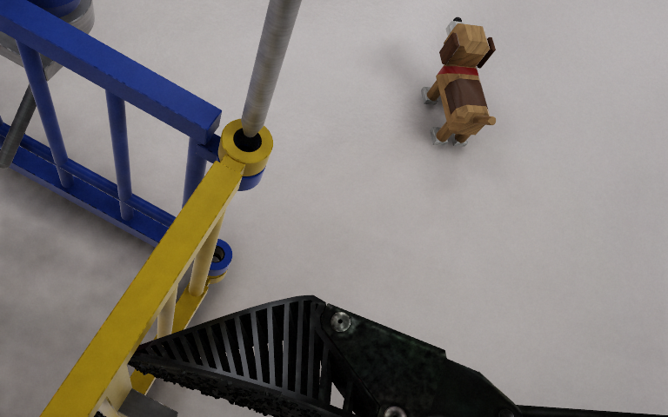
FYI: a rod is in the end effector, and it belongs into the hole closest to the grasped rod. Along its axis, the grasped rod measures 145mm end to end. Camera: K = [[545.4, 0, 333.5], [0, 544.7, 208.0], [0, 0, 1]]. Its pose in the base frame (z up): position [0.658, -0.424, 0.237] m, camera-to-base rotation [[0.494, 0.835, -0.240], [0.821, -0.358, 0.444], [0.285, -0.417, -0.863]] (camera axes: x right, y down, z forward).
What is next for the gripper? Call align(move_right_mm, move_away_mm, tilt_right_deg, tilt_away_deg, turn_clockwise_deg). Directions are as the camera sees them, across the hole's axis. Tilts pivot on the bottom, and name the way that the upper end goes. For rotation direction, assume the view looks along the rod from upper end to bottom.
align(0.0, -1.6, 0, -2, 0)
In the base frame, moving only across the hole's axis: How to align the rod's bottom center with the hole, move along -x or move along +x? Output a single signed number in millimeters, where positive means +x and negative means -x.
+1.3
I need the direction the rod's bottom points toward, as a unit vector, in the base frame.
[0.02, -0.01, -1.00]
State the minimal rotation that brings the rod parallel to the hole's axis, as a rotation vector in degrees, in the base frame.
[1, 1, 0]
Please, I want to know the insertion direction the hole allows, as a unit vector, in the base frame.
[0.00, 0.00, -1.00]
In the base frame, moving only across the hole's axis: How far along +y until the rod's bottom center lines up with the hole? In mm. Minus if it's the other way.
-1.1
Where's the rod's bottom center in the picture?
x=249, y=132
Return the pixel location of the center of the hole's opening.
x=247, y=139
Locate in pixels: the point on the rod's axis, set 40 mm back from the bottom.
x=279, y=22
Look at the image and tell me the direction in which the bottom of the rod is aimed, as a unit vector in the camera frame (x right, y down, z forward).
[-0.28, 0.44, 0.85]
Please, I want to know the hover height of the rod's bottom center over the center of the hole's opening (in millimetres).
1.4 mm
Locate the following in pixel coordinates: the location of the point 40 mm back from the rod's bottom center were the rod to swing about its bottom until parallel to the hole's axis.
x=279, y=26
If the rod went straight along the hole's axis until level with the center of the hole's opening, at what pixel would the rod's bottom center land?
x=249, y=134
